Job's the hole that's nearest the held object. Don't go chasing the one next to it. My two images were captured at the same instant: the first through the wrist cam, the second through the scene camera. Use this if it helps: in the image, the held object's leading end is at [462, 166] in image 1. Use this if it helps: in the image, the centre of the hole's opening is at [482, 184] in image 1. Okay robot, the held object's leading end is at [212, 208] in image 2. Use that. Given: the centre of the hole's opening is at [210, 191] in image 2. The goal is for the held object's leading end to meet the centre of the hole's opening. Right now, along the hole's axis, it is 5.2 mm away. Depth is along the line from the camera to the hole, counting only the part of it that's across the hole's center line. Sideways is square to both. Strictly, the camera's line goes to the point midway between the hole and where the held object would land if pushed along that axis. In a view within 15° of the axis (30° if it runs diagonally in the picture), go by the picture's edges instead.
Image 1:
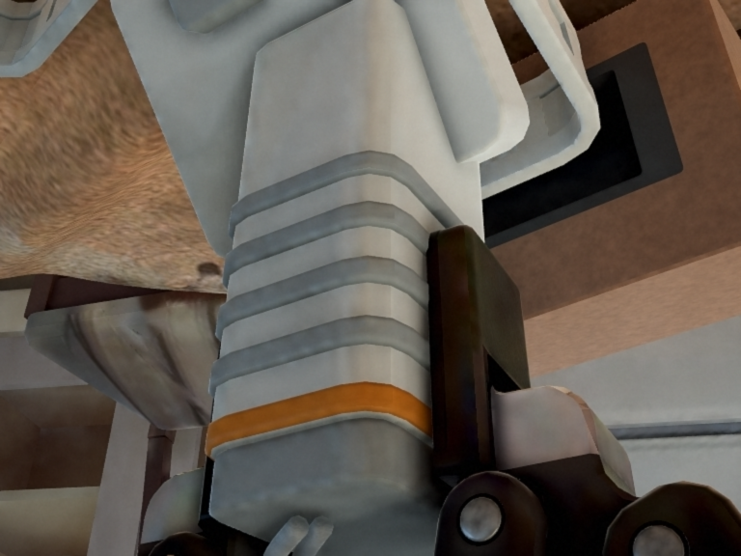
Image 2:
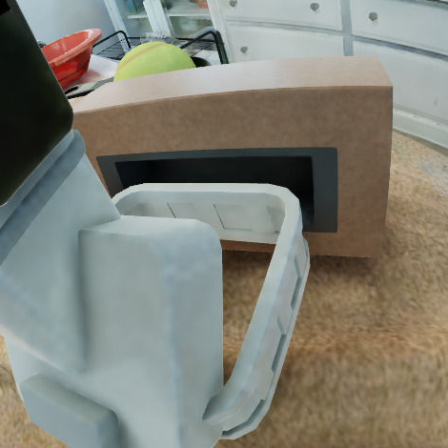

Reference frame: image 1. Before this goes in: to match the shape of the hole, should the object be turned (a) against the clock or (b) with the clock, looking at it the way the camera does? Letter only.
b
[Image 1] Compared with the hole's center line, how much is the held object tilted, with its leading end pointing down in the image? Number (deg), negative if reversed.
11
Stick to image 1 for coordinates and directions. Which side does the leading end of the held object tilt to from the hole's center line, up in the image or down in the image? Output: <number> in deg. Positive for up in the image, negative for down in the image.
-11
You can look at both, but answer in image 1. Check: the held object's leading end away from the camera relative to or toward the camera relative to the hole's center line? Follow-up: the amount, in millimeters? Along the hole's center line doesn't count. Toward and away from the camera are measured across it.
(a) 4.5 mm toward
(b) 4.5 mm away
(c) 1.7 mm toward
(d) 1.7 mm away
b
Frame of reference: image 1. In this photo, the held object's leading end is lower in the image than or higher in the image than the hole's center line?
Higher
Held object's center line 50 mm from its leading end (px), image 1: [355, 35]
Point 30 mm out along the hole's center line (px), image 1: [416, 138]
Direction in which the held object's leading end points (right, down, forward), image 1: [0.53, 0.46, 0.71]
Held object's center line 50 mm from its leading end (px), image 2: [156, 325]
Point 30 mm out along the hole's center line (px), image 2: [181, 242]
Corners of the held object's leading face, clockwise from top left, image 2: [134, 182], [285, 182], [297, 237], [161, 227]
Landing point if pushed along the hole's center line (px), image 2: [217, 200]
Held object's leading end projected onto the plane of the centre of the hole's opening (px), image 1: [473, 173]
